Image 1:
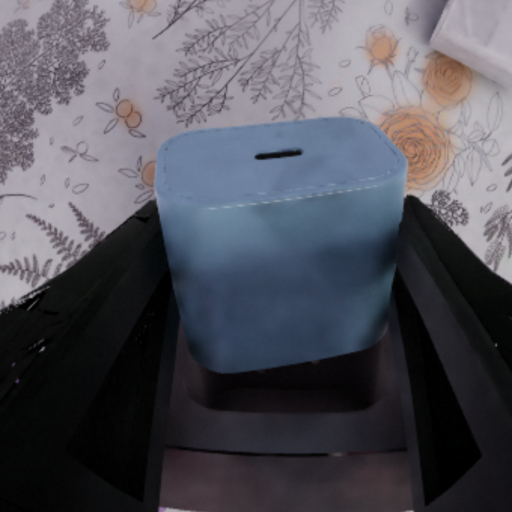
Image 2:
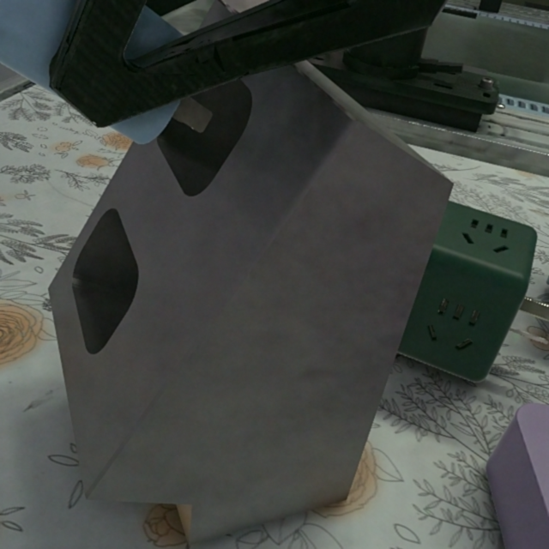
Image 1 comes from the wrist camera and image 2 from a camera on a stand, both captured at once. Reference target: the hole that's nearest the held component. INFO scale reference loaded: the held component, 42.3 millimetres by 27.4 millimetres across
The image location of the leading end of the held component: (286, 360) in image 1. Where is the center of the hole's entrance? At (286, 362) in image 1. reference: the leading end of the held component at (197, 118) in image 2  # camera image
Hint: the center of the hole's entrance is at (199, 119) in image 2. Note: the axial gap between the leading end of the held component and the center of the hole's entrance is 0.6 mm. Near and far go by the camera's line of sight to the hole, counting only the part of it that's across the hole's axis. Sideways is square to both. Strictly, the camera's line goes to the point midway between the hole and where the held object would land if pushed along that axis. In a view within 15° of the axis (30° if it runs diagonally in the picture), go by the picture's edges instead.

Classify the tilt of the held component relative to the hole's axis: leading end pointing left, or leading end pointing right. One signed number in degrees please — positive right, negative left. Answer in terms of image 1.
-0.1
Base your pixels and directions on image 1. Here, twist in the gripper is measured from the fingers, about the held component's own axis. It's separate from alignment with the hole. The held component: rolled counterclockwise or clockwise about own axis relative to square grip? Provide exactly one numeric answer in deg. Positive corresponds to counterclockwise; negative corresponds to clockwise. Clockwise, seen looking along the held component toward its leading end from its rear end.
13.2
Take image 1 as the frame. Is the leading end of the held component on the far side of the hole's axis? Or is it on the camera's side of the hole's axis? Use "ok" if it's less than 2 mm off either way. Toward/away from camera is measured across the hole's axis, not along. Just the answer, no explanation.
ok
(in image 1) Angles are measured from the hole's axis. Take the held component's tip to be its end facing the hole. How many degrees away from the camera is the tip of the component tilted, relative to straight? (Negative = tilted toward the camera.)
5.5°
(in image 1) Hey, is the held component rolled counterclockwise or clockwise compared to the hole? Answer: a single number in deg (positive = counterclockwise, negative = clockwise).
13.5
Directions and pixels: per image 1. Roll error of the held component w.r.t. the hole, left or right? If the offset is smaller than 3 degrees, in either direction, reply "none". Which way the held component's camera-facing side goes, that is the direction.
right
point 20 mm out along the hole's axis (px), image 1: (283, 301)
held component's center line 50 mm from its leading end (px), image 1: (279, 189)
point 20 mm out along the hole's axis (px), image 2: (135, 85)
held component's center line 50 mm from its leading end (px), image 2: (24, 2)
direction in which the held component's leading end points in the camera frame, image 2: [0.68, 0.35, 0.64]
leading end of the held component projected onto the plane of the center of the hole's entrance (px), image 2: (199, 119)
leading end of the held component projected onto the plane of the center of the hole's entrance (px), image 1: (286, 362)
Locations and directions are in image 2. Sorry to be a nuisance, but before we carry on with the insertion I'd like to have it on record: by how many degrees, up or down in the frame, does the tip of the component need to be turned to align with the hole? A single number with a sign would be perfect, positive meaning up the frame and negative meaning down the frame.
+5.5°
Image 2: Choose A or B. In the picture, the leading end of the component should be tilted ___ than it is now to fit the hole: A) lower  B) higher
B
